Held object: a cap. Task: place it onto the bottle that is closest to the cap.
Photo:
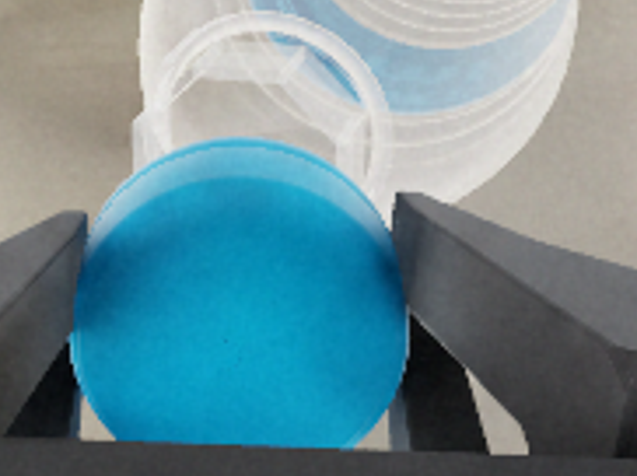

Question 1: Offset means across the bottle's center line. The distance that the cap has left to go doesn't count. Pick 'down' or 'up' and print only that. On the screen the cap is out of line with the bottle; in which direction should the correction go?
up

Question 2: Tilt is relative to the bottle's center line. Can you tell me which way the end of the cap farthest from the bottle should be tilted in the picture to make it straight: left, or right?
Left

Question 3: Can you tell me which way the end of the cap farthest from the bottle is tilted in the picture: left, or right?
Right

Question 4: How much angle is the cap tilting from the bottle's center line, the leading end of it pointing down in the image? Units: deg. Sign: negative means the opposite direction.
4

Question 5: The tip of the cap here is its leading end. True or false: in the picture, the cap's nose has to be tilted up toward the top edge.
True

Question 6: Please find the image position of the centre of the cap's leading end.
(239, 289)

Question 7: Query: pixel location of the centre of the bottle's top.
(238, 174)

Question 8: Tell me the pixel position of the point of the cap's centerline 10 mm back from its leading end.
(238, 327)

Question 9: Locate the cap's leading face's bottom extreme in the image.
(236, 432)

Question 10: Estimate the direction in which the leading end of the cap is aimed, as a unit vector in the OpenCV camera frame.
[0.03, -0.37, 0.93]

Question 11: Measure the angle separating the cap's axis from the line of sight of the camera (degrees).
22°

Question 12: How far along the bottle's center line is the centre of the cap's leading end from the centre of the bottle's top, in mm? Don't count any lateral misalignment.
22.0 mm

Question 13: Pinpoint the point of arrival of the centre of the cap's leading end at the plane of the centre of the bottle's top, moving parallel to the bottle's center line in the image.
(288, 209)
